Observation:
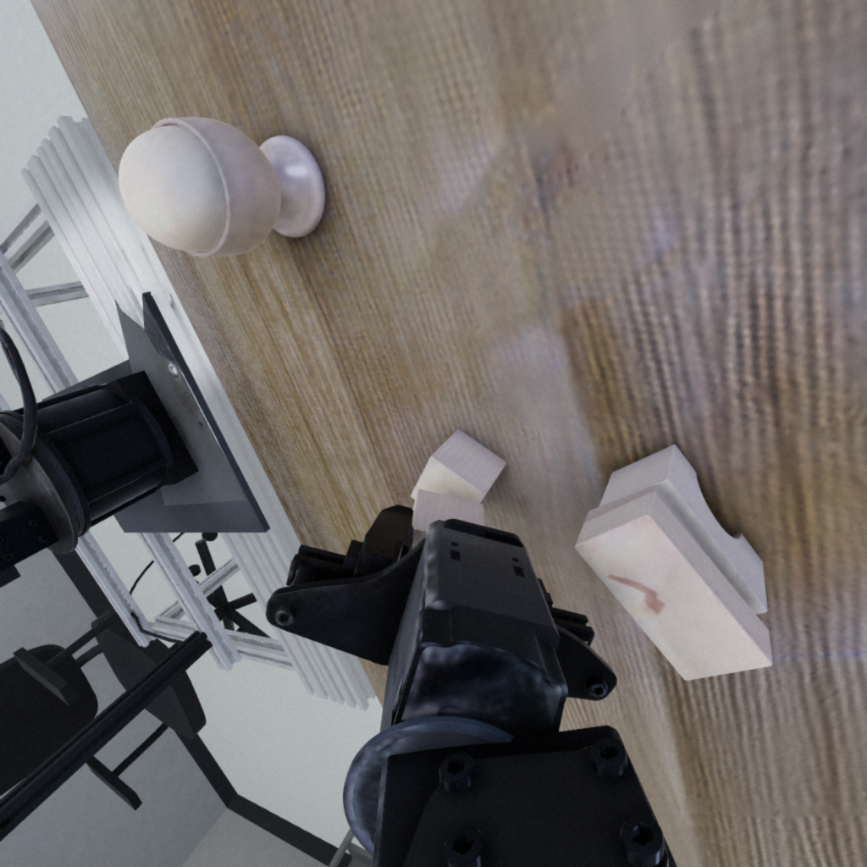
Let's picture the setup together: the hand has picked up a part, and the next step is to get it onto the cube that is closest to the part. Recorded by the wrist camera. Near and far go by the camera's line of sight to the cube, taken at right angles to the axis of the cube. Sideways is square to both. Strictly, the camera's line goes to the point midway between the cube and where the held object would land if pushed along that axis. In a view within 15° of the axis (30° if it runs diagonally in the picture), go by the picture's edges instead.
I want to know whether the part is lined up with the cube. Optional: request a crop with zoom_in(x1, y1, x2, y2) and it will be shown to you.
zoom_in(400, 400, 600, 600)
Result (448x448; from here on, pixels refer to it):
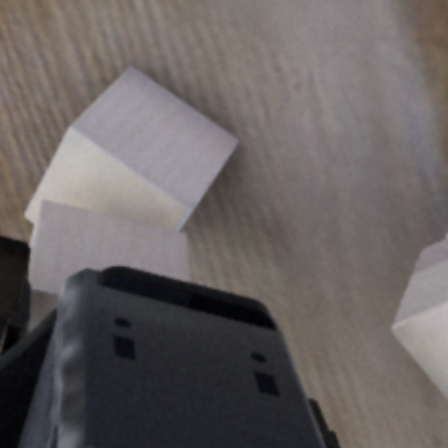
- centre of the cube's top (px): (100, 214)
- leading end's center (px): (96, 273)
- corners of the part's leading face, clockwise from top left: (41, 196), (187, 231), (147, 344), (10, 312)
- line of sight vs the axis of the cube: 44°
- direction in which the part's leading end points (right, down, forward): [0.06, -0.44, 0.90]
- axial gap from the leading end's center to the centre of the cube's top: 14.8 mm
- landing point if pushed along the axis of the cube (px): (129, 232)
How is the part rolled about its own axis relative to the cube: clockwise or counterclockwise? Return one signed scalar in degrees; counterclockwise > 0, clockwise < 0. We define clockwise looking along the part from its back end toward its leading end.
11
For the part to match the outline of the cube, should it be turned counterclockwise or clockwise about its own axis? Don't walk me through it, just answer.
clockwise
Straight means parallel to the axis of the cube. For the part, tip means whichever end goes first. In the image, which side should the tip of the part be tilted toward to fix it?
Right
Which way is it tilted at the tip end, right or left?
left
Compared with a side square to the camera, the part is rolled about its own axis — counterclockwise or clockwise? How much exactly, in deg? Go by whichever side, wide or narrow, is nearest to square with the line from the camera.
11° clockwise
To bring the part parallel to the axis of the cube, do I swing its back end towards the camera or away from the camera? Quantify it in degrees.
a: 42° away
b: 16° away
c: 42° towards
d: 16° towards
b
